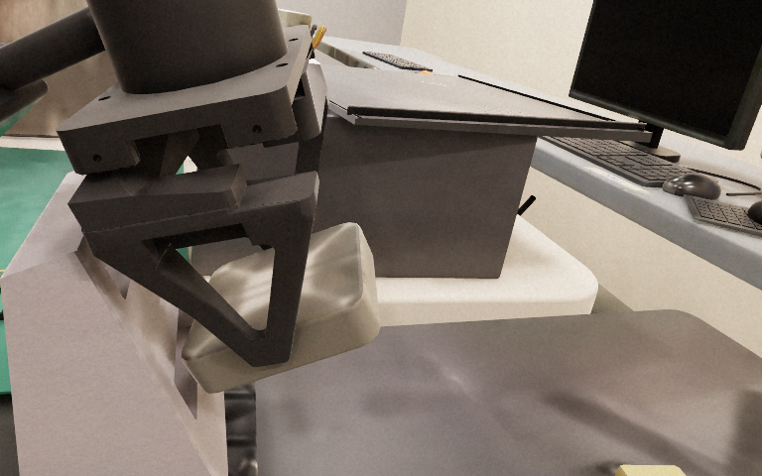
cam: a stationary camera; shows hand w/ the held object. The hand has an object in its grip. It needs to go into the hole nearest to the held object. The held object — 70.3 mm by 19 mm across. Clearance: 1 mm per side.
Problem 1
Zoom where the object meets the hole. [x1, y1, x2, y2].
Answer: [100, 166, 410, 476]
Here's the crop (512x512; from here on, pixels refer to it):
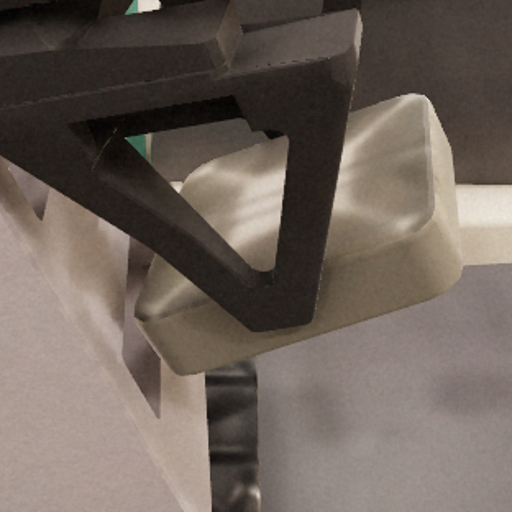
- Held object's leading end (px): (175,265)
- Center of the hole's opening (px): (144,302)
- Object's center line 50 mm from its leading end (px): (352,206)
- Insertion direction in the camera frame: [-0.93, 0.36, -0.12]
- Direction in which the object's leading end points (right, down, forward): [-0.94, 0.32, 0.14]
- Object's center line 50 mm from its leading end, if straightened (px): (355,195)
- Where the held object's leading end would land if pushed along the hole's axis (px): (133,282)

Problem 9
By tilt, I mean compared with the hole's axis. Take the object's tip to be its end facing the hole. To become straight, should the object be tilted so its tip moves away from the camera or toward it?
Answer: It should be tilted so its tip moves toward the camera.

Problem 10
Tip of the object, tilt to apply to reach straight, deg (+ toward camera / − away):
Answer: 15°

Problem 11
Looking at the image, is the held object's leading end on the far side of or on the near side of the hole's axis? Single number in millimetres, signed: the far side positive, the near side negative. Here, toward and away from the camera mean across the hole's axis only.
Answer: -3

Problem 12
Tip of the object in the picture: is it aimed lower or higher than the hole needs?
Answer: higher

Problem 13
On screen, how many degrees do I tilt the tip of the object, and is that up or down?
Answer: 3°, down

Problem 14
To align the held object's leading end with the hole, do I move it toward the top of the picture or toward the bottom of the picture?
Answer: Down
